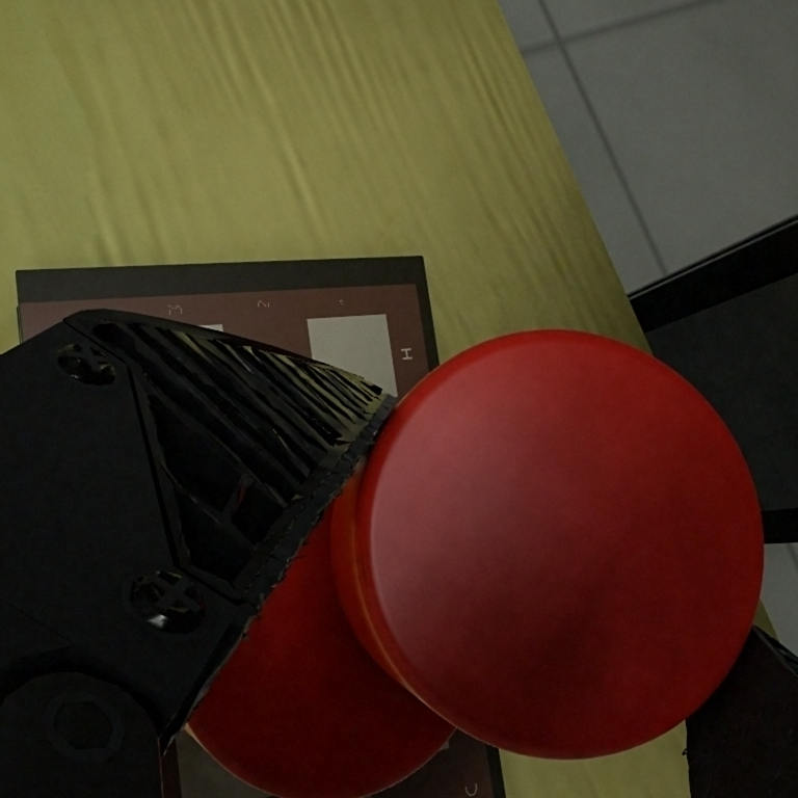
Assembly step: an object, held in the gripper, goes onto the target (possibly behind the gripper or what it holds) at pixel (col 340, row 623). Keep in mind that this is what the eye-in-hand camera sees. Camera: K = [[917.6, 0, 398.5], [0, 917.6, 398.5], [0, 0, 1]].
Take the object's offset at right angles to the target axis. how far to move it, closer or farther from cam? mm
closer, 23.7 mm
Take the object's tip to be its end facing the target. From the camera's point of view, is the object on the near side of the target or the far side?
The far side.
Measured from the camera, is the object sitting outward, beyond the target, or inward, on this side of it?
Outward
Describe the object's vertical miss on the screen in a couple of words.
Too far up
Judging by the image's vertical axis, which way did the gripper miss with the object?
Up
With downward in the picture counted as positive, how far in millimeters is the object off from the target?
-13.3 mm
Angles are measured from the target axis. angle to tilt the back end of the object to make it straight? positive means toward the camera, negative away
-12°
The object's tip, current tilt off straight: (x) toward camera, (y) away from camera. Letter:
y
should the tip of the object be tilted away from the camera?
no
